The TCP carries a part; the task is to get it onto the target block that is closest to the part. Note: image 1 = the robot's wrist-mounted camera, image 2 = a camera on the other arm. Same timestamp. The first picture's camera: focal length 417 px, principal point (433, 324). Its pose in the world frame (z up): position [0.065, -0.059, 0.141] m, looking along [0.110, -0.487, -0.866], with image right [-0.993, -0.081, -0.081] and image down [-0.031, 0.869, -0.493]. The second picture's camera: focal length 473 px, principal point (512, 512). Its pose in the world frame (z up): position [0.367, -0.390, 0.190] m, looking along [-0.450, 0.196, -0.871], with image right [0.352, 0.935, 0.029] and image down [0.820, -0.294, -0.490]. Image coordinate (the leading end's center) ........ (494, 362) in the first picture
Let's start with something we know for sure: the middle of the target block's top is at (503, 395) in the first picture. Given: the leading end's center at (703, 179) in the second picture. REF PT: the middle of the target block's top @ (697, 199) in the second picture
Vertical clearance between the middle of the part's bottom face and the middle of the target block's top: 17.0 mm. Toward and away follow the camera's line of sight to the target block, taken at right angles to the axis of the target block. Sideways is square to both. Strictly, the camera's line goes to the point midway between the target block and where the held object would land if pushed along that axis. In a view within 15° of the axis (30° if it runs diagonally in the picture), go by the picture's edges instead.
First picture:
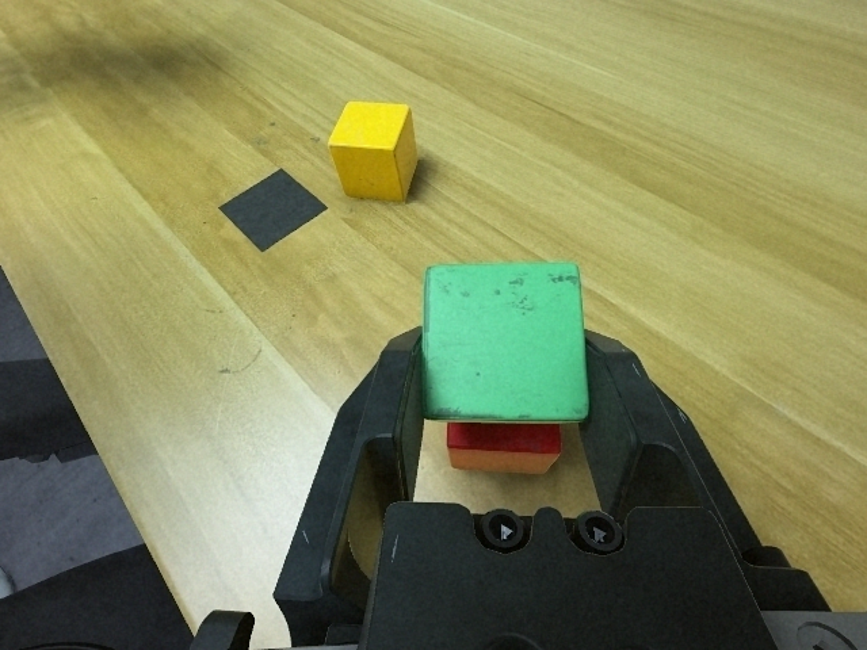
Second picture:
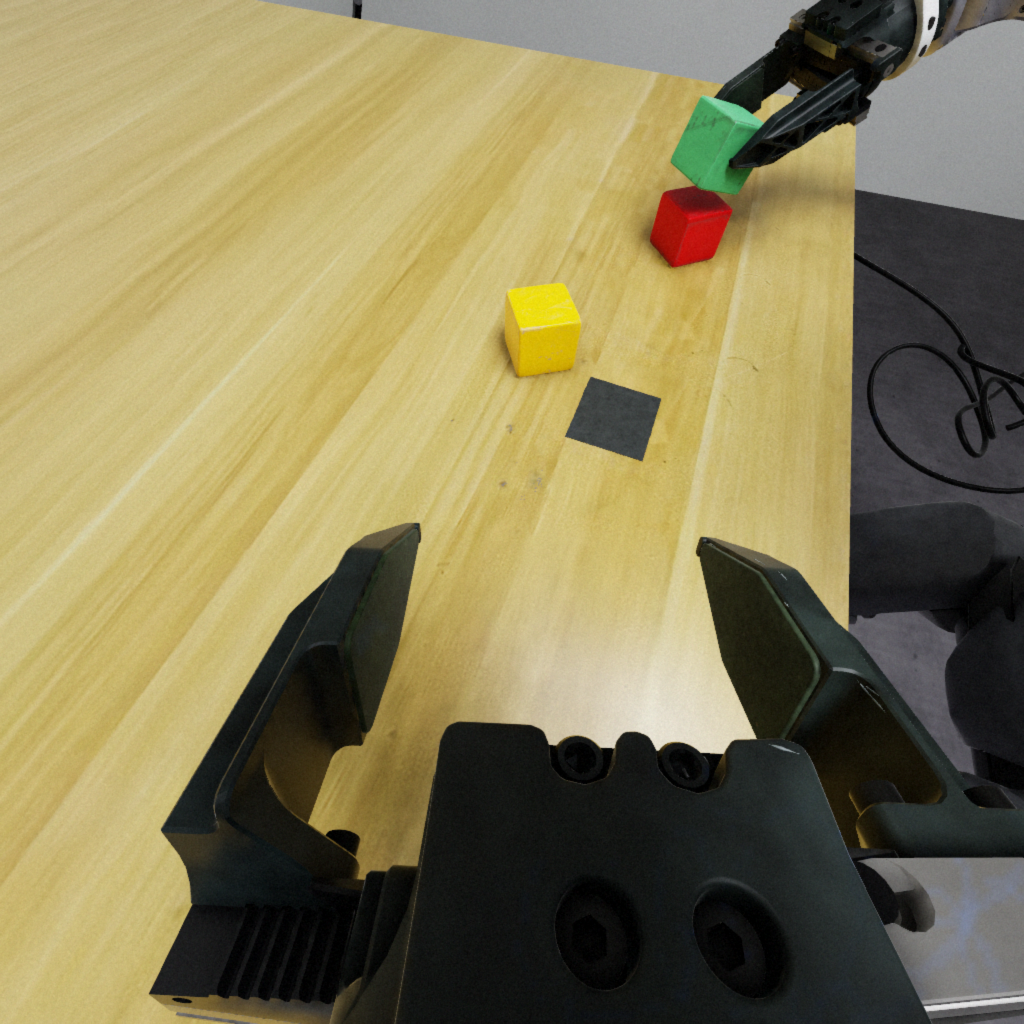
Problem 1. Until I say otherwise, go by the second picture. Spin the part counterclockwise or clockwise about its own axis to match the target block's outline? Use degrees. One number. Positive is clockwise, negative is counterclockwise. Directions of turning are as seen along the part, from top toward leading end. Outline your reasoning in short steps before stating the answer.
Across its leading end, its midline runs from (687, 165) to (718, 193)
Matched to the target block, that would run from (688, 165) to (718, 193)
So it's rolled about 2° counterclockwise
Answer: 2
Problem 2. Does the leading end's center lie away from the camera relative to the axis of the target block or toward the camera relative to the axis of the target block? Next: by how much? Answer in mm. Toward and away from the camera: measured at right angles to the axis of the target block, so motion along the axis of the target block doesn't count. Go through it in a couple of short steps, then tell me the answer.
The second picture: leading end at (703, 179), target block at (697, 199)
The first picture: leading end at (494, 362), target block at (503, 395)
Let g be the gap along the axis, d the offset away from the second picture's camera, and s the offset to the right in the second picture
s ≈ -1.4 mm
In the second picture it looks 12.6 mm out along the axis: 0.9 g + 0.43 d = 12.6
In the first picture it looks -4.7 mm across the axis (right is positive): 0.85 d - 0.53 s = -4.7
Solving: g = 17.1 mm, d = -6.4 mm
Answer: Toward, 6.4 mm
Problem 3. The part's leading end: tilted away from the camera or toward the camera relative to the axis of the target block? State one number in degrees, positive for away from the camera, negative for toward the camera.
-11
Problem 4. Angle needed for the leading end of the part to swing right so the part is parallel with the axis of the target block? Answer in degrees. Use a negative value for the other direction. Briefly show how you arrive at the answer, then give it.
Leading end at (703, 179)
30 mm back along its center line: (729, 130)
If it were straight, that would be at (719, 130)
The difference has a component of 8.9 px right
At about 1.5 px/mm, that's 8.9 / 1.5 = 5.9 mm
Its top leans asin(5.9 / 30) = 11° that way, so its leading end points left
Answer: 11
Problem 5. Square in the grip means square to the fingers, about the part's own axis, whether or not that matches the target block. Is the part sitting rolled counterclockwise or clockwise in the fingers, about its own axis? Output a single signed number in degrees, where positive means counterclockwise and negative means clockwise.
1
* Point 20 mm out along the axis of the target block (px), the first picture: (506, 373)
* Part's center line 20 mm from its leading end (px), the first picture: (497, 351)
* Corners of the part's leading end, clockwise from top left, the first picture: (436, 306), (551, 304), (558, 423), (434, 422)
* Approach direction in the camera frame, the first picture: [0.08, 0.49, 0.87]
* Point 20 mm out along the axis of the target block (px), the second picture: (707, 170)
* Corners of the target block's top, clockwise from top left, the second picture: (662, 190), (705, 182), (734, 209), (689, 218)
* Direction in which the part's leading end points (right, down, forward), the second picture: [-0.28, 0.56, 0.78]
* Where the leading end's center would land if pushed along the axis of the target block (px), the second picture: (694, 203)
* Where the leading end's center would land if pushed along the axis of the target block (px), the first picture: (492, 381)
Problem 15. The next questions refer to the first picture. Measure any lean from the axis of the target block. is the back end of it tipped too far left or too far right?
right
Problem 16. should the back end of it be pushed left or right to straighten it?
left
